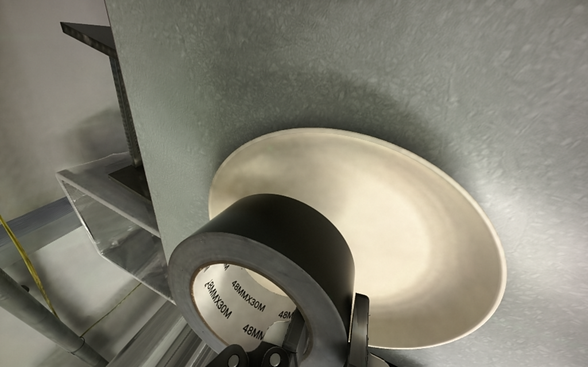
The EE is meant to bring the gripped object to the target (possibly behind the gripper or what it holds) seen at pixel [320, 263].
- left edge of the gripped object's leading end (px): [218, 228]
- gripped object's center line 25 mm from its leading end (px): [265, 284]
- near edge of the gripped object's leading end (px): [301, 200]
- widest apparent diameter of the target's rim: 303 px
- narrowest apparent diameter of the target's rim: 193 px
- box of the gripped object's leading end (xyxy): [217, 193, 355, 315]
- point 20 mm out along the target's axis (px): [314, 282]
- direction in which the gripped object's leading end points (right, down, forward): [0.32, -0.35, 0.88]
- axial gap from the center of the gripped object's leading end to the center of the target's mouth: 26.6 mm
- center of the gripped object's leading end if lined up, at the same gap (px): [311, 289]
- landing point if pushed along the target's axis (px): [292, 237]
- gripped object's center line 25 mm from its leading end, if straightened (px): [263, 287]
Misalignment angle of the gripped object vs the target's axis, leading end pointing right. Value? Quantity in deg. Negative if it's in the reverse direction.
-1
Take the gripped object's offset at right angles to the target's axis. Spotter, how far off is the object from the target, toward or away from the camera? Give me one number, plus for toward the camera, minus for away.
+15.6 mm
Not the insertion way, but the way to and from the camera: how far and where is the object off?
15.6 mm too close to the camera
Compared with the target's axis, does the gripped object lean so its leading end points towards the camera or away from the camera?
away
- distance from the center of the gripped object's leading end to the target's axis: 36.4 mm
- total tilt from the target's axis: 10°
